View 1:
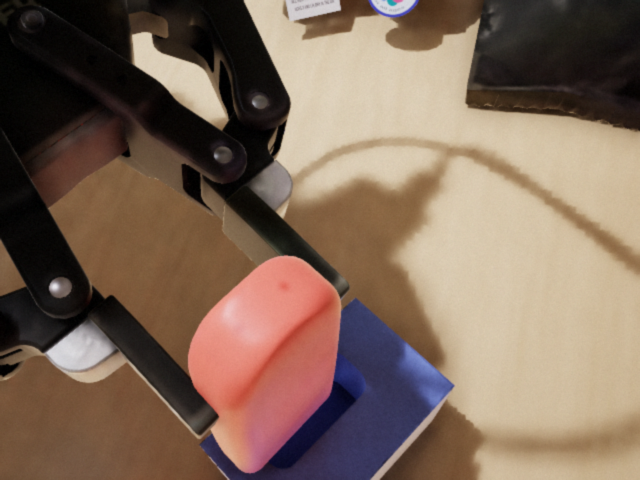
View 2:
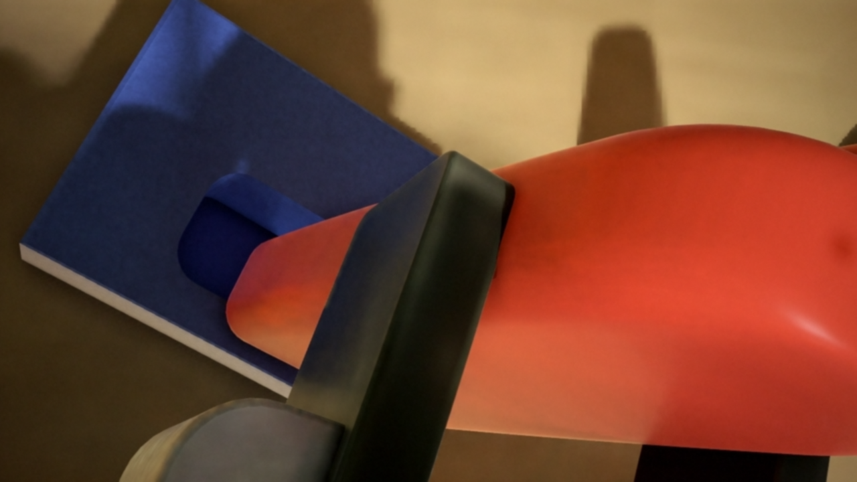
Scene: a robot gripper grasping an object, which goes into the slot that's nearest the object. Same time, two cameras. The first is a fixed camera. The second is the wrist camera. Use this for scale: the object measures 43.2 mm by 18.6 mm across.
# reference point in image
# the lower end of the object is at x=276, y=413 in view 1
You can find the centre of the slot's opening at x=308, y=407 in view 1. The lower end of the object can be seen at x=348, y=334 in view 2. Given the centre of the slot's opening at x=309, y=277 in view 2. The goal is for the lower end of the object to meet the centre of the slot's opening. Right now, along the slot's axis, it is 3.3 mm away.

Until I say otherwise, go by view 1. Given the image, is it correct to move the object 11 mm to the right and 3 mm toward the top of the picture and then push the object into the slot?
Not yet. Tilt the object's back end 2° to the left and 4° toward the top of the picture, pivoting on its leading end. Then make that move, and push it straight in.
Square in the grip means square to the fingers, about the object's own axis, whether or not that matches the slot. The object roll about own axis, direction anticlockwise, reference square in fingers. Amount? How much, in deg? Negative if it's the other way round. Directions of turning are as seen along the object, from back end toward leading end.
0
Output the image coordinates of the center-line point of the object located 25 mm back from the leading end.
x=275, y=398
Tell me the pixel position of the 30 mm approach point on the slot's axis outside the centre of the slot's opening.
x=307, y=382
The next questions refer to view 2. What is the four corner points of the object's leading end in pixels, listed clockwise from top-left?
x=263, y=227, x=468, y=341, x=428, y=435, x=213, y=326
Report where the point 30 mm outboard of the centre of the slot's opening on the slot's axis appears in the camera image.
x=365, y=271
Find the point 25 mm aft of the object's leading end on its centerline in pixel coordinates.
x=407, y=328
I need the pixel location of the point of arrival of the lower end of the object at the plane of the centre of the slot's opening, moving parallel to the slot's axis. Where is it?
x=342, y=333
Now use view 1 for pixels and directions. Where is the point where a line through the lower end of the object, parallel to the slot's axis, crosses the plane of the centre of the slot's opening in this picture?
x=277, y=416
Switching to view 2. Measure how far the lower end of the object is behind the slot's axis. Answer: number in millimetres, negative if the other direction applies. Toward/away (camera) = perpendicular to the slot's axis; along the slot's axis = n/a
+6
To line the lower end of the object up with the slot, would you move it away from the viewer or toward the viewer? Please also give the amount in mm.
toward, 6 mm
